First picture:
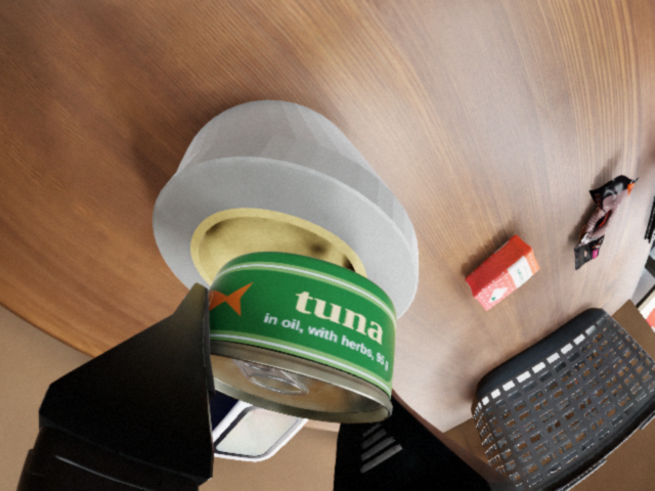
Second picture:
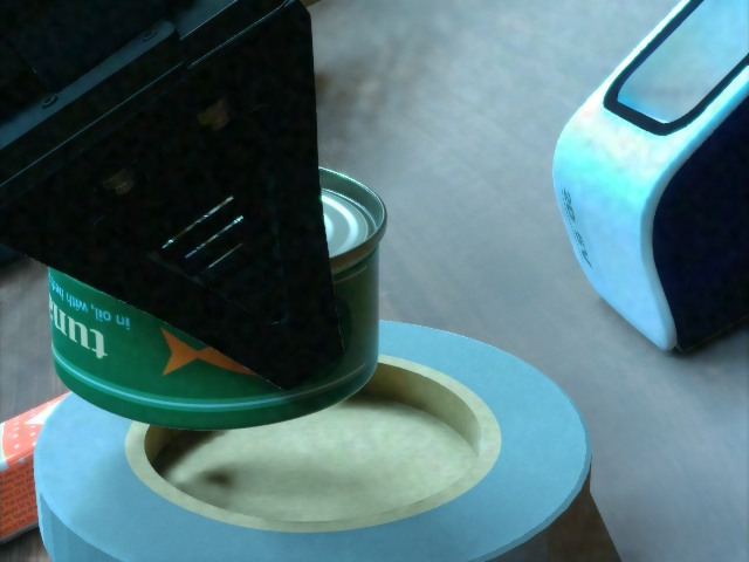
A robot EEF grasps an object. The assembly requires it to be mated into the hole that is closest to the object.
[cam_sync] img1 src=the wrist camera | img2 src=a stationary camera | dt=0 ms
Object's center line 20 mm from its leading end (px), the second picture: [216, 279]
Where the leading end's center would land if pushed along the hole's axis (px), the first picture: [313, 270]
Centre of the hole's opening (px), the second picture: [313, 432]
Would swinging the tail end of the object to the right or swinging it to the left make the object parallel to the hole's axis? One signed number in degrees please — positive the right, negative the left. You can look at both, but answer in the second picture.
-1
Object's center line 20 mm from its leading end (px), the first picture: [290, 355]
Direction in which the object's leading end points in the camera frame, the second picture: [-0.02, 0.92, 0.39]
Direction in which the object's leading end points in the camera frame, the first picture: [0.19, -0.74, 0.64]
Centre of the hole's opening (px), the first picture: [274, 278]
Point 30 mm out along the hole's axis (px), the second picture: [311, 316]
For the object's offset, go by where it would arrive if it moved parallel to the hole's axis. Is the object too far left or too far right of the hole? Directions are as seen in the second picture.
left
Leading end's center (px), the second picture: [217, 359]
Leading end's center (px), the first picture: [303, 308]
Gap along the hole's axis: 19.5 mm
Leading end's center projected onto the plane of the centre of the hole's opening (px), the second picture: [221, 434]
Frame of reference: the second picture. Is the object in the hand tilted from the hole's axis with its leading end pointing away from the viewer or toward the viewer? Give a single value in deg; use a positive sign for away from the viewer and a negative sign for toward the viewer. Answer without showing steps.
-1
